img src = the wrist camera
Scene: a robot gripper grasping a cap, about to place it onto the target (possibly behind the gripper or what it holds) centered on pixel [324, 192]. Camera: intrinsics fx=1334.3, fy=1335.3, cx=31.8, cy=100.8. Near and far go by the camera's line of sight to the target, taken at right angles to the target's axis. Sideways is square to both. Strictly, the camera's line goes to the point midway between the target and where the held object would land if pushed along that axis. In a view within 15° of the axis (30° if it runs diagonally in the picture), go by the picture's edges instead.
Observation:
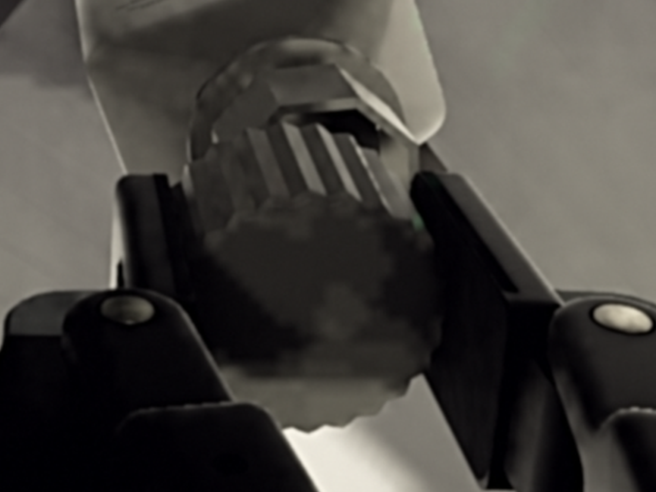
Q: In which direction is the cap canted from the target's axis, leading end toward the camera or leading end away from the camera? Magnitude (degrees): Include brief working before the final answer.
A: Leading end at (281, 241)
10 mm back along its center line: (295, 280)
If it were straight, that would be at (296, 275)
The difference has a component of 4.6 px away from the camera
At about 7.52 px/mm, that's 4.6 / 7.52 = 0.6 mm
Its tail end leans asin(0.6 / 10) = 3° that way, so its leading end points toward the camera
So: 3 degrees toward
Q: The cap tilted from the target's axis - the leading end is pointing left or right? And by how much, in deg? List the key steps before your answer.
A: Leading end at (281, 241)
10 mm back along its center line: (295, 280)
If it were straight, that would be at (296, 275)
The difference has a component of 2.9 px left
At about 8.4 px/mm, that's 2.9 / 8.4 = 0.3 mm
Its tail end leans asin(0.3 / 10) = 2° that way, so its leading end points right
So: 2 degrees right
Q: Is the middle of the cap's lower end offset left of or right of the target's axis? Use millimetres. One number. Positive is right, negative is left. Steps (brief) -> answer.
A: Leading end at (281, 241), target at (324, 192)
Gap along the axis ≈ 12.3 mm
Pushed straight on, it lands at (264, 203)
Its miss has a component of 58.3 px left
Scale that way ≈ 7.46 px/mm
Offset = 58.3 / 7.46 = 7.8 mm
So: -7.8
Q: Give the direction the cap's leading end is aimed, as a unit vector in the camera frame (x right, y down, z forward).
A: [0.00, -0.38, 0.92]
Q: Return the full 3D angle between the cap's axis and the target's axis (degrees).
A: 4
